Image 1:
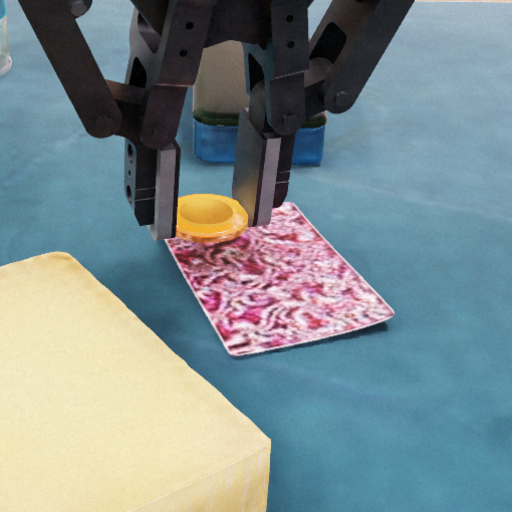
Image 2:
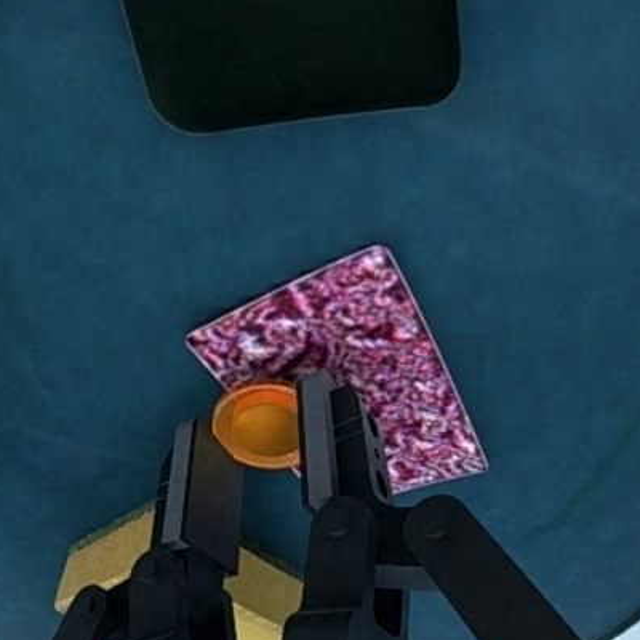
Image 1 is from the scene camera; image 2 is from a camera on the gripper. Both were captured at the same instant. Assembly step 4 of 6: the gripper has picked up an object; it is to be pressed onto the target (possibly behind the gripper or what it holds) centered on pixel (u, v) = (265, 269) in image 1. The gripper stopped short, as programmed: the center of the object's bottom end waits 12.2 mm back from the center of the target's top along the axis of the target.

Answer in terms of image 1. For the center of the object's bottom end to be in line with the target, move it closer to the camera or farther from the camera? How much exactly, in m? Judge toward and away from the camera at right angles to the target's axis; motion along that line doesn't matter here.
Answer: closer, 0.0086 m

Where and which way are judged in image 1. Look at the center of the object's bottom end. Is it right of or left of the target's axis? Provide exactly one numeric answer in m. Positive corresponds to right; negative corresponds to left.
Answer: -0.0213

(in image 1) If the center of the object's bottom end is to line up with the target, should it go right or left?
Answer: right
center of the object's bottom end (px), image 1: [205, 224]
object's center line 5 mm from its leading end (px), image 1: [206, 211]
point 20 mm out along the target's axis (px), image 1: [267, 218]
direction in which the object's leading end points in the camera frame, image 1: [-0.04, 0.91, 0.41]
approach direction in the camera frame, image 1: [-0.03, 0.91, 0.41]
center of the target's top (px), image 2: [353, 404]
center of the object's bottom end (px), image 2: [270, 418]
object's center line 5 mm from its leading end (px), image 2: [269, 432]
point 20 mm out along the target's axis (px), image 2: [355, 457]
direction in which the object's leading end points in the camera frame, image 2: [0.08, -0.58, 0.81]
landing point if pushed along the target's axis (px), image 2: [273, 387]
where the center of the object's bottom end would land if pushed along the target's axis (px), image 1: [204, 255]

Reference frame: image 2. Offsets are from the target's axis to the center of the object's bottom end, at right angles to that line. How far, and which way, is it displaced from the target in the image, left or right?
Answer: 22.2 mm left

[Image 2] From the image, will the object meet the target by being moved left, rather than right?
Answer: No
